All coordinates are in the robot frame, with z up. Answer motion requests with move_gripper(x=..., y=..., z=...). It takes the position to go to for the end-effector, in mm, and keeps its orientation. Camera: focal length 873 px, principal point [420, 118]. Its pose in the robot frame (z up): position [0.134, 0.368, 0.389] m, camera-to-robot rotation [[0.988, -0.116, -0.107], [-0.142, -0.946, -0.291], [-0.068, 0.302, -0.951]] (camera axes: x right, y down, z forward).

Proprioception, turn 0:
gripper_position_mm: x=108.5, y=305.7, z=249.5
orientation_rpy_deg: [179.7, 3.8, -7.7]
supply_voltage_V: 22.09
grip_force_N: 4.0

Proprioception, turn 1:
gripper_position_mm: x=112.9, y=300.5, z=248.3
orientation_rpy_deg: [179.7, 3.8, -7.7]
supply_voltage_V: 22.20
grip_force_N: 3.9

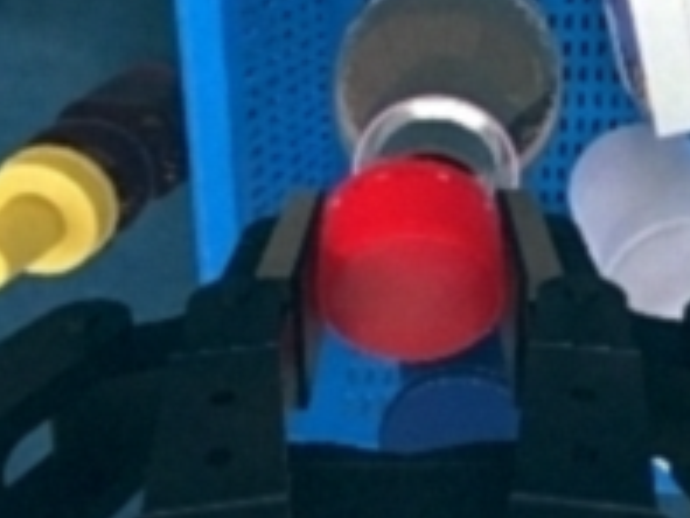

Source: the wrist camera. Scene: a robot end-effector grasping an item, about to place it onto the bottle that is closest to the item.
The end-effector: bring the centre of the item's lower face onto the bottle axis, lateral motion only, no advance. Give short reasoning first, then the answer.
Now at x=112.9, y=300.5, z=248.3
Move by x=2.9, y=-0.2, z=0.0
x: 112.9 + 2.9 = 115.8
y: 300.5 - 0.2 = 300.3
z: 248.3 + 0.0 = 248.3
So: move_gripper(x=115.8, y=300.3, z=248.3)

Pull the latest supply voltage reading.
22.20 V

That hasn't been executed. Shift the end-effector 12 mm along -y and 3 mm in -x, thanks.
move_gripper(x=109.9, y=288.5, z=248.3)

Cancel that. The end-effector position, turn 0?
x=108.5, y=305.7, z=249.5
